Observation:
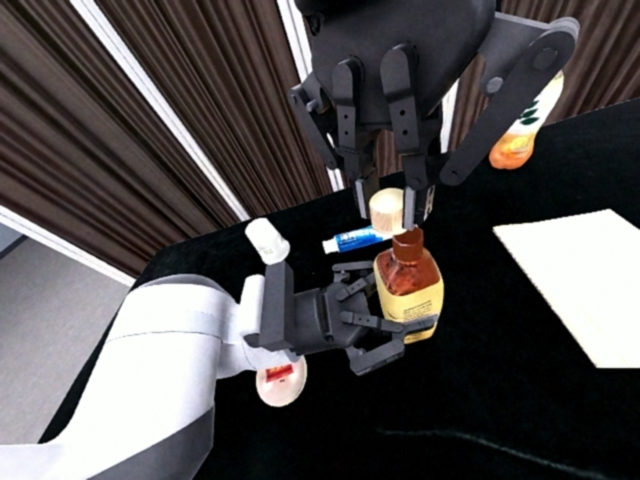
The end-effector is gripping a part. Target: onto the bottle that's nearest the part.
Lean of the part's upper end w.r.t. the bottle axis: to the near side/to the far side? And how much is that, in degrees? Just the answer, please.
far side, 1.0°
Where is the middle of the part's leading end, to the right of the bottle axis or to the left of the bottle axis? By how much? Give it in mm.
left, 12.5 mm
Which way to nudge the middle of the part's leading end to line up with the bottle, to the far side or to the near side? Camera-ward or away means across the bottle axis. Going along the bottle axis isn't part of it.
near side
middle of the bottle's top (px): (407, 234)
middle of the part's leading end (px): (391, 222)
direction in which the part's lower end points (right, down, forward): [0.30, 0.65, 0.70]
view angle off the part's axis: 45.2°
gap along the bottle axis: 3.8 mm
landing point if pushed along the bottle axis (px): (391, 226)
